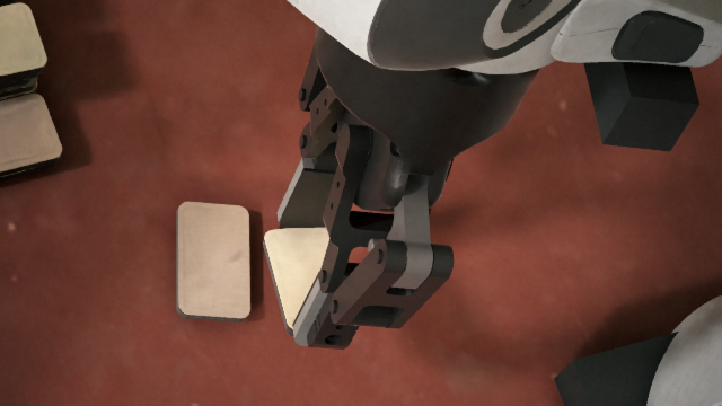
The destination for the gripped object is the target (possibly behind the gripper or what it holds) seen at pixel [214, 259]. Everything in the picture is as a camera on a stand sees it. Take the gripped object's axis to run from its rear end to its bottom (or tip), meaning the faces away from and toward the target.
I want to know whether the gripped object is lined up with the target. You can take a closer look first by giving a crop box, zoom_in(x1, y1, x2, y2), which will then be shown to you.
zoom_in(100, 16, 490, 406)
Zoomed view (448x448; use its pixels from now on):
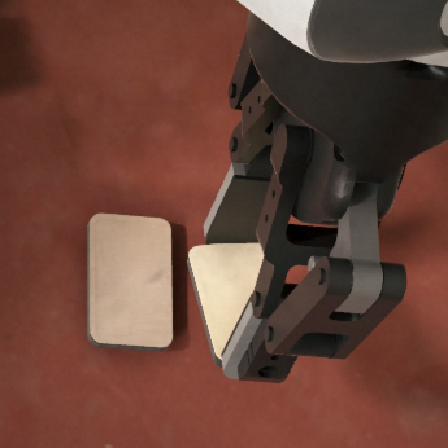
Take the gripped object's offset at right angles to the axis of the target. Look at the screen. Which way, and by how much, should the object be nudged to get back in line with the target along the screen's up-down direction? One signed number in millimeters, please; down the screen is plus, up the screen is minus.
-20 mm
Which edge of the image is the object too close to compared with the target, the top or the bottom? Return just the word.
bottom
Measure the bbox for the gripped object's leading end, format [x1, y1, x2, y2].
[184, 246, 300, 370]
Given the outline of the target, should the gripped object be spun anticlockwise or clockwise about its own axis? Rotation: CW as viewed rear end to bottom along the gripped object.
Clockwise
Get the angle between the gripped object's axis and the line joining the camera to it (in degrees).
37.5°
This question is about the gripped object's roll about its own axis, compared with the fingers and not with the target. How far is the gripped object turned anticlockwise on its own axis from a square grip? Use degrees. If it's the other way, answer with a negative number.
6.4
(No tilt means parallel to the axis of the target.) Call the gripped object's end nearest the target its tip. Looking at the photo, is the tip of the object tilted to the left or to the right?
To the right.
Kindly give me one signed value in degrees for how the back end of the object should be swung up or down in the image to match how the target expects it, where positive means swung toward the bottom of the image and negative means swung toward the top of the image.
+15.0°
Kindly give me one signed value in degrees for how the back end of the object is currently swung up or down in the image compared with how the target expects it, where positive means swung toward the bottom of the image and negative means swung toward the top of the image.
-15.0°
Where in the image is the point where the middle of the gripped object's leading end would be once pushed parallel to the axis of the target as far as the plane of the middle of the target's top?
(216, 342)
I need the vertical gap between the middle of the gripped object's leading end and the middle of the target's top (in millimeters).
34 mm
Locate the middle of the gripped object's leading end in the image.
(242, 307)
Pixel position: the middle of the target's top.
(131, 279)
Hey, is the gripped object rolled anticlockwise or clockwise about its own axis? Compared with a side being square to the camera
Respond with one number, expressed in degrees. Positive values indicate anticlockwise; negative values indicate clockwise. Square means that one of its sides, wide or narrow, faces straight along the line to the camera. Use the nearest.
22.8
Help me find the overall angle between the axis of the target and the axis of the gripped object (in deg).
16.7°
